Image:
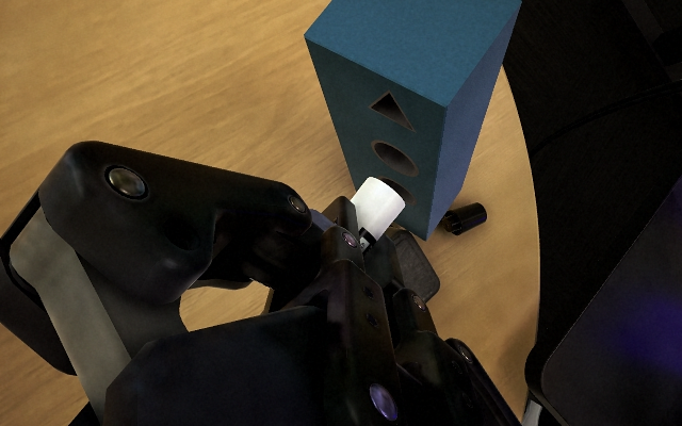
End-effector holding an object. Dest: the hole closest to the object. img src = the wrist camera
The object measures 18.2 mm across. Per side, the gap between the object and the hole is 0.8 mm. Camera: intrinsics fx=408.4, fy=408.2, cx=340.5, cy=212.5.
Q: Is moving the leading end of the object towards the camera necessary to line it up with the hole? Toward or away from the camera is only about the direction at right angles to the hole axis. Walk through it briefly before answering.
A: Leading end at (386, 191), hole at (394, 158)
Gap along the axis ≈ 14.3 mm
Pushed straight in, it lands at (407, 163)
Its miss has a component of 3.8 px towards the camera
Scale that way ≈ 0.89 px/mm
Offset = 3.8 / 0.89 = 4.3 mm
Answer: no
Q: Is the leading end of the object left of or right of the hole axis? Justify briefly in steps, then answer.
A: Leading end at (386, 191), hole at (394, 158)
Gap along the axis ≈ 14.3 mm
Pushed straight in, it lands at (407, 163)
Its miss has a component of 12.8 px right
Scale that way ≈ 2.5 px/mm
Offset = 12.8 / 2.5 = 5.1 mm
Answer: right
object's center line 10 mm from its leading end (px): (371, 211)
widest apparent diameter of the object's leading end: 47 px
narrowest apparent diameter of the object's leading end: 11 px
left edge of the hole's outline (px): (374, 144)
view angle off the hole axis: 70 deg
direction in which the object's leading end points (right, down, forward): [0.62, -0.77, 0.13]
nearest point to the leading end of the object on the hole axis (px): (374, 186)
